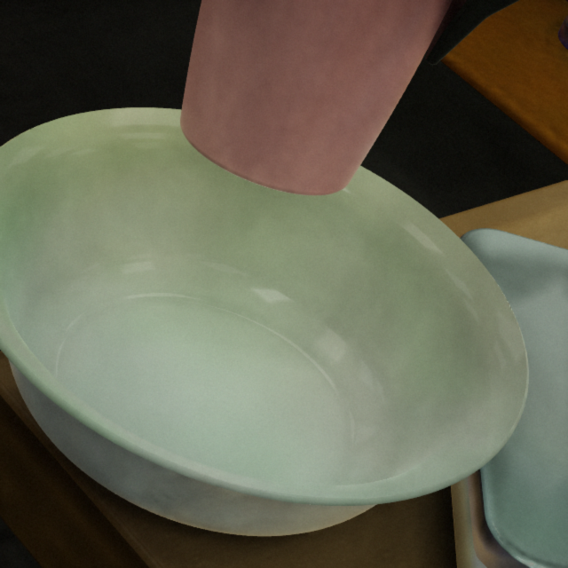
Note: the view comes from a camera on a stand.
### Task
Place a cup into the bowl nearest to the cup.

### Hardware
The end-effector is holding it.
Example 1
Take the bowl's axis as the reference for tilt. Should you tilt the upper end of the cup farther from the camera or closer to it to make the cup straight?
closer

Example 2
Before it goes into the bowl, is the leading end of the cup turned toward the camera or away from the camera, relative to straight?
toward

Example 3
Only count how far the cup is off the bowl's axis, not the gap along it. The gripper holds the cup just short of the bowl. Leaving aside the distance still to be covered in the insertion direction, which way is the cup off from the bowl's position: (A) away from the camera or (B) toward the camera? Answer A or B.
A

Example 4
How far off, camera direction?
17 mm too far from the camera.

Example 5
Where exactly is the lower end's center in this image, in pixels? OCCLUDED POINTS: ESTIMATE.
(263, 153)

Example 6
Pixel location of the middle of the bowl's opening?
(252, 281)

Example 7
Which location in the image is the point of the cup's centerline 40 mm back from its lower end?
(315, 16)

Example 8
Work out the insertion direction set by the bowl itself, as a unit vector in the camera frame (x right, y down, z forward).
[-0.31, 0.76, 0.58]

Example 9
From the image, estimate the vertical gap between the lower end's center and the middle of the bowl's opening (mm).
28 mm

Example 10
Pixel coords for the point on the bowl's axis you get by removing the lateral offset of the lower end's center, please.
(285, 199)

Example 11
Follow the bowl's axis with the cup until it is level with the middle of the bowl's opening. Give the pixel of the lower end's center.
(233, 234)
